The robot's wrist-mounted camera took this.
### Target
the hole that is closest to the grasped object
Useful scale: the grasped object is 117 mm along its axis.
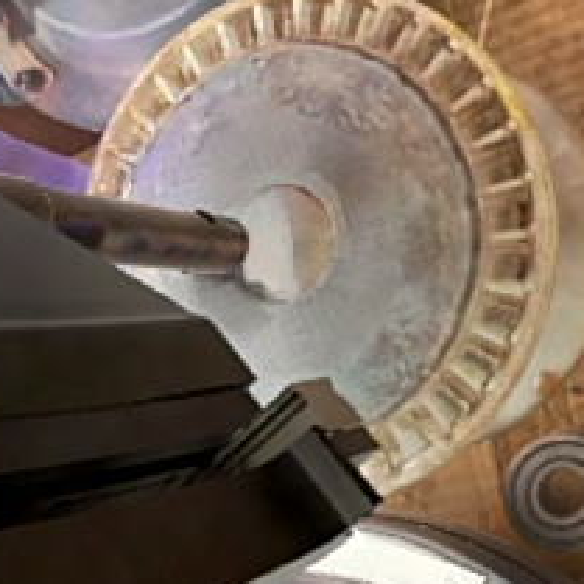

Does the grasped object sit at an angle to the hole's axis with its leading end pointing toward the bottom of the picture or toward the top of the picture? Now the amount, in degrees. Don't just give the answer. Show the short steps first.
Leading end at [225, 245]
50 mm back along its center line: [87, 228]
If it were straight, that would be at [89, 231]
The difference has a component of 2.3 px toward the top of the picture
At about 4.94 px/mm, that's 2.3 / 4.94 = 0.5 mm
Its back end leans asin(0.5 / 50) = 1° that way, so its leading end points toward the bottom of the picture
Answer: 1 degree down
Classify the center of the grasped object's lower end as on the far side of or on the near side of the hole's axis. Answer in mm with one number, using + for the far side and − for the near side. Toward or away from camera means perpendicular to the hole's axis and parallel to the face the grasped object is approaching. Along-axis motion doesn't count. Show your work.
Leading end at [225, 245], hole at [281, 241]
Gap along the axis ≈ 0.2 mm
Pushed straight in, it lands at [226, 245]
Its miss has a component of 54.5 px to the far side
Scale that way ≈ 3.61 px/mm
Offset = 54.5 / 3.61 = 15.1 mm
Answer: 15.1
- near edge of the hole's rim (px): [334, 246]
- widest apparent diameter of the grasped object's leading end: 57 px
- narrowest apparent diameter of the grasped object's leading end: 48 px
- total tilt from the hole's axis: 1 degree
